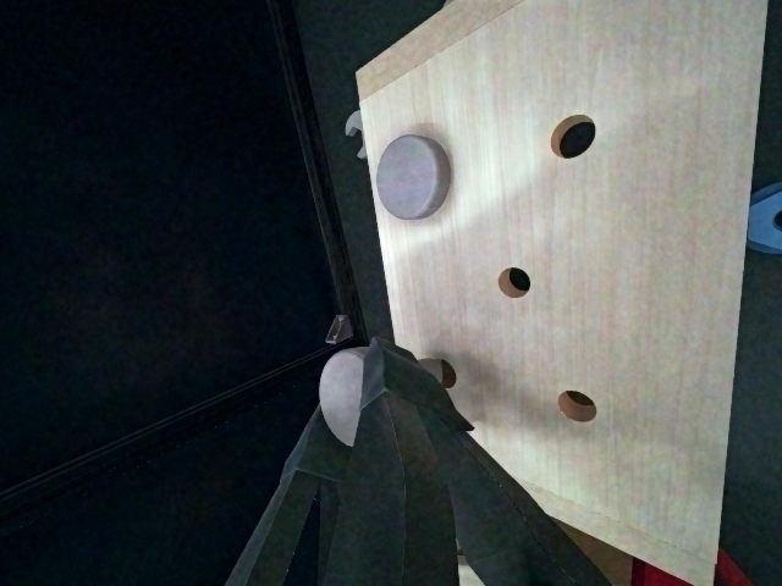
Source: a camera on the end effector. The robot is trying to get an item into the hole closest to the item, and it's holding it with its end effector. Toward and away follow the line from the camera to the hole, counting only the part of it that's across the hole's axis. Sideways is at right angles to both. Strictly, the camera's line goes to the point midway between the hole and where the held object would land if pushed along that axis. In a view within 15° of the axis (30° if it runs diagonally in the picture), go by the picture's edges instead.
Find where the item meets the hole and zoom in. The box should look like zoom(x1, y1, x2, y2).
zoom(380, 290, 510, 420)
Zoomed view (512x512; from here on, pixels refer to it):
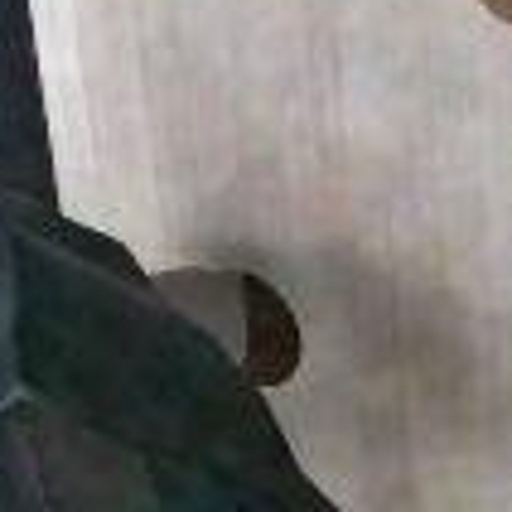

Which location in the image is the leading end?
[198, 324]

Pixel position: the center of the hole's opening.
[246, 327]

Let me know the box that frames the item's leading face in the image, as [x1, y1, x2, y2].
[151, 266, 249, 383]

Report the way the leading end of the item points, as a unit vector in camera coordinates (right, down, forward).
[0.64, 0.05, 0.77]

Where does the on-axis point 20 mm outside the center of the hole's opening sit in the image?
[154, 402]

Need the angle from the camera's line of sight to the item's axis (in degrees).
34°

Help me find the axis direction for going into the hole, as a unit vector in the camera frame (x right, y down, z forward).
[0.66, -0.24, 0.71]

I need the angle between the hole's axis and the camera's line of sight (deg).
43°

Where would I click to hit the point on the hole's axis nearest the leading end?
[217, 351]

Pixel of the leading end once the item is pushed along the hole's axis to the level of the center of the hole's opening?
[227, 302]

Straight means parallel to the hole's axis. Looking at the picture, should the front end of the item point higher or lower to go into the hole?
higher

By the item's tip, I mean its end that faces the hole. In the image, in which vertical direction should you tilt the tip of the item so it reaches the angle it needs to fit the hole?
Up

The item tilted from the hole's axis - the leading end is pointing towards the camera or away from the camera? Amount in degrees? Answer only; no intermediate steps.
Away, 13°

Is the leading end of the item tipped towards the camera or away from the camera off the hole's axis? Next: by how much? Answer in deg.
Away, 13°
